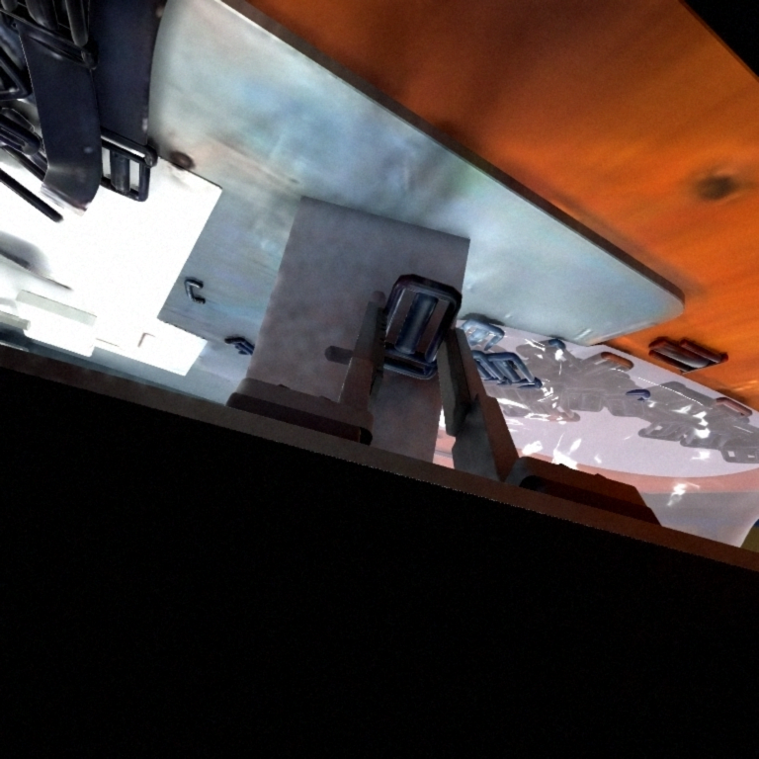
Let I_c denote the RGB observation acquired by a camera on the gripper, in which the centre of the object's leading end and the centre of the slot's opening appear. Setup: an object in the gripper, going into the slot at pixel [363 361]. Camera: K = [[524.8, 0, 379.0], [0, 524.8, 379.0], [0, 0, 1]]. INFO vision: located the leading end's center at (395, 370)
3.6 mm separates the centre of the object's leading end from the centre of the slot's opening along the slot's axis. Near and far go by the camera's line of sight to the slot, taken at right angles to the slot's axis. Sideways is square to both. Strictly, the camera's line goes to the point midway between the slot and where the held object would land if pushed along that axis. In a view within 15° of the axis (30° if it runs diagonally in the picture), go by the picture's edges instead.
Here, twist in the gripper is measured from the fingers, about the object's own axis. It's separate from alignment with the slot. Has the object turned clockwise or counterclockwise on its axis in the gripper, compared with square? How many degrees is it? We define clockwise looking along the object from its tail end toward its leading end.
1 degree clockwise

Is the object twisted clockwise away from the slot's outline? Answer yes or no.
Yes

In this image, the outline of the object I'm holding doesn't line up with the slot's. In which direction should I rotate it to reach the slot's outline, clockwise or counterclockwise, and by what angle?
Counterclockwise, 2°.

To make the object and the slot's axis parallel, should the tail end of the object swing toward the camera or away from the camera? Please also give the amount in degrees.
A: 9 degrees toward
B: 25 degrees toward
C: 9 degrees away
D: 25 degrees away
B

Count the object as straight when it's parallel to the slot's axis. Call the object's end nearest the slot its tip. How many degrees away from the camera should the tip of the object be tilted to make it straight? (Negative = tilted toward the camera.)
25°
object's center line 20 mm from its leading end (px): (411, 333)
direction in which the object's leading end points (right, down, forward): [-0.26, 0.65, 0.71]
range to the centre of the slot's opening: 20.7 cm
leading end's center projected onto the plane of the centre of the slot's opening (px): (393, 373)
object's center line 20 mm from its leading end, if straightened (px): (404, 351)
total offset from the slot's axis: 13 mm
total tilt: 25 degrees
